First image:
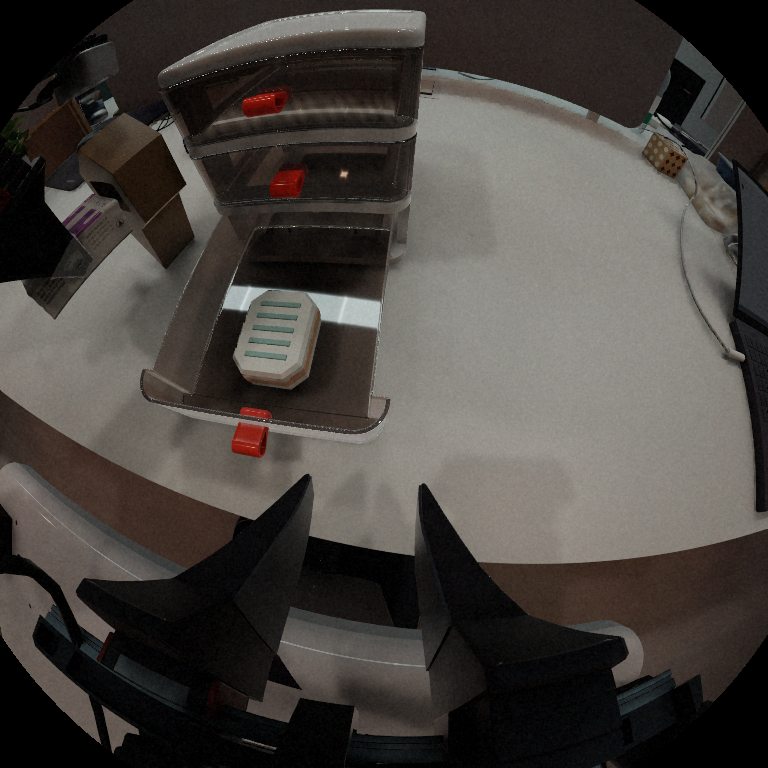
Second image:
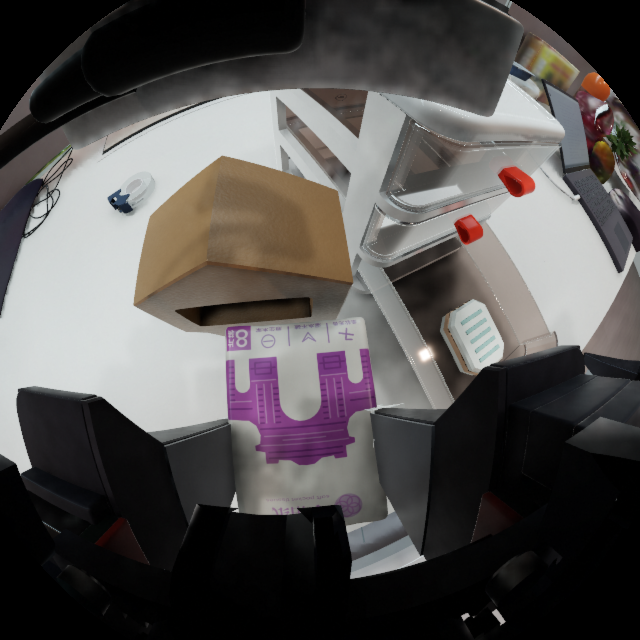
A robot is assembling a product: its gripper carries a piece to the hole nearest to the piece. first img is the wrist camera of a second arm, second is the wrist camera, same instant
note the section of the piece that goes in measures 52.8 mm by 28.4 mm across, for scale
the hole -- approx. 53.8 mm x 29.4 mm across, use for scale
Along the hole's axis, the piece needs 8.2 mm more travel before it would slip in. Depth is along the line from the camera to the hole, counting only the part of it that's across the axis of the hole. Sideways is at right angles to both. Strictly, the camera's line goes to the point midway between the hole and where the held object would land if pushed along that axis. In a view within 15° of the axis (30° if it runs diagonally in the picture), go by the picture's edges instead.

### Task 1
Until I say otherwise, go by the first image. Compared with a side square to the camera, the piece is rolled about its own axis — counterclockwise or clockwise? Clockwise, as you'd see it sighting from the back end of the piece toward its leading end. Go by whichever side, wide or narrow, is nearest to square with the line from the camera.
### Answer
Clockwise
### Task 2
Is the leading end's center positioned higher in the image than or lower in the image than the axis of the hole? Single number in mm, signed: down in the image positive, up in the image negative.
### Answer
9.7
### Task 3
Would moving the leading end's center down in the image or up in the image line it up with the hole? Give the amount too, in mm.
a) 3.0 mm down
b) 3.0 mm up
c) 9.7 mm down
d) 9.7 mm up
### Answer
d
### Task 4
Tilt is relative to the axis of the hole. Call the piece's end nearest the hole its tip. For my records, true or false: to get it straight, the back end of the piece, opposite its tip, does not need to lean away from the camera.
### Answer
False
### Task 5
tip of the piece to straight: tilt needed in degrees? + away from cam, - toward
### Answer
-2°
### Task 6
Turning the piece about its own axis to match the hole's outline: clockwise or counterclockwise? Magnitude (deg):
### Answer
0°
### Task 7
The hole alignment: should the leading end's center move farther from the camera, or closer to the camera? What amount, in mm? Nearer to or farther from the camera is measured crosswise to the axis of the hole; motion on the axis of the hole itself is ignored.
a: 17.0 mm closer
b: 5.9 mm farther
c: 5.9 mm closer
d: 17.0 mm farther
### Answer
d
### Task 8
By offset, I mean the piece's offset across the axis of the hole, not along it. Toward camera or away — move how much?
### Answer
17.0 mm away from the camera.
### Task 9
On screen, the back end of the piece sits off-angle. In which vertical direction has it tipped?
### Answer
Up
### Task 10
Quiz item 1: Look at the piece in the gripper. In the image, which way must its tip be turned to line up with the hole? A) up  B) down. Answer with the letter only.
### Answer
A
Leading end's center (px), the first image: (112, 209)
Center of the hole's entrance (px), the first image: (108, 195)
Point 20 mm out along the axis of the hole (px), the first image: (89, 216)
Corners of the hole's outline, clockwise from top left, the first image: (88, 180), (111, 183), (132, 213), (106, 205)
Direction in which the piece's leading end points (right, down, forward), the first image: [0.47, -0.80, 0.38]
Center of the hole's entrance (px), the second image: (246, 313)
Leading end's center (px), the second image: (295, 331)
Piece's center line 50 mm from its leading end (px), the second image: (307, 456)
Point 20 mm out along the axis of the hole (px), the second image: (248, 363)
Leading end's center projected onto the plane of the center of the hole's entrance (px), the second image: (294, 311)
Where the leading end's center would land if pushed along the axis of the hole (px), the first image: (120, 201)
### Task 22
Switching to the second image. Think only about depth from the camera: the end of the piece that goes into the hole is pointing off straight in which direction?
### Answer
Away from the camera
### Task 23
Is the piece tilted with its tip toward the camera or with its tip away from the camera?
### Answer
It's tilted 6° with its tip away from the camera.
